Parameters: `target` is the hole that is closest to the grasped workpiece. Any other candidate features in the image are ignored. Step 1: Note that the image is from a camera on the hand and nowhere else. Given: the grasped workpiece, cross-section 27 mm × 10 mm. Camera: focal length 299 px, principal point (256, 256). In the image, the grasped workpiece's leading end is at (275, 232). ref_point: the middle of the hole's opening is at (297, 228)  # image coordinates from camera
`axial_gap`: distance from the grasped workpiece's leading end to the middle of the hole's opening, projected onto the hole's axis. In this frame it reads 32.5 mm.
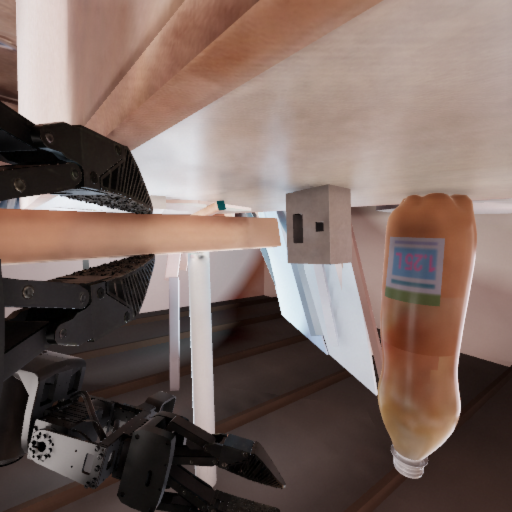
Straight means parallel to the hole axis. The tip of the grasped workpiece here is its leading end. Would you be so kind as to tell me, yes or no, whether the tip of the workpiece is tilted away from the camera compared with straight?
Yes

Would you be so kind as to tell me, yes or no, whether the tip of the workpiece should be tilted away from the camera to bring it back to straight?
No

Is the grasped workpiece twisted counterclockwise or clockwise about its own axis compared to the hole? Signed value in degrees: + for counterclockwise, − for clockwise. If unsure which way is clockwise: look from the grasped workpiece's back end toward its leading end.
7

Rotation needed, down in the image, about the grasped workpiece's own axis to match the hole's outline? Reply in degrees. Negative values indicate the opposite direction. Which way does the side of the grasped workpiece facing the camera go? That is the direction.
7

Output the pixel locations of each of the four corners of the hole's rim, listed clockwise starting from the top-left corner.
(292, 214), (302, 213), (303, 243), (293, 243)

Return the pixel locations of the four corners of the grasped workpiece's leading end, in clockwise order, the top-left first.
(269, 220), (277, 217), (281, 245), (273, 247)

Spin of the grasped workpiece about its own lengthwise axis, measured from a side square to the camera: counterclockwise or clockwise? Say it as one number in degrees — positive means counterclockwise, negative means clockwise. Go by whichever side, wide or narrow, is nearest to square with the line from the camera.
10

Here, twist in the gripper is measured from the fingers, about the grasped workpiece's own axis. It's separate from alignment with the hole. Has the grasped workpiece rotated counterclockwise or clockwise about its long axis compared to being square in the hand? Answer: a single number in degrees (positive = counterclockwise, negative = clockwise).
11

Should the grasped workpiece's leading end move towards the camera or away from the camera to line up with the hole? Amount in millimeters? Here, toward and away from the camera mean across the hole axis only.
Away, 1 mm

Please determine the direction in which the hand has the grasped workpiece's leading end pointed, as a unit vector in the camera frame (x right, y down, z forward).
[0.71, -0.07, 0.70]

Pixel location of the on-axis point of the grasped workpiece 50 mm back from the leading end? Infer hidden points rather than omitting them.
(235, 233)

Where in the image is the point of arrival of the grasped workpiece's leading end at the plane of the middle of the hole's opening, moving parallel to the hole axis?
(298, 233)

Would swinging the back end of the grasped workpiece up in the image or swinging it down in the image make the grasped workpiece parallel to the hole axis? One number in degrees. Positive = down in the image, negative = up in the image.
-1

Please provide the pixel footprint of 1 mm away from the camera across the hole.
0.7
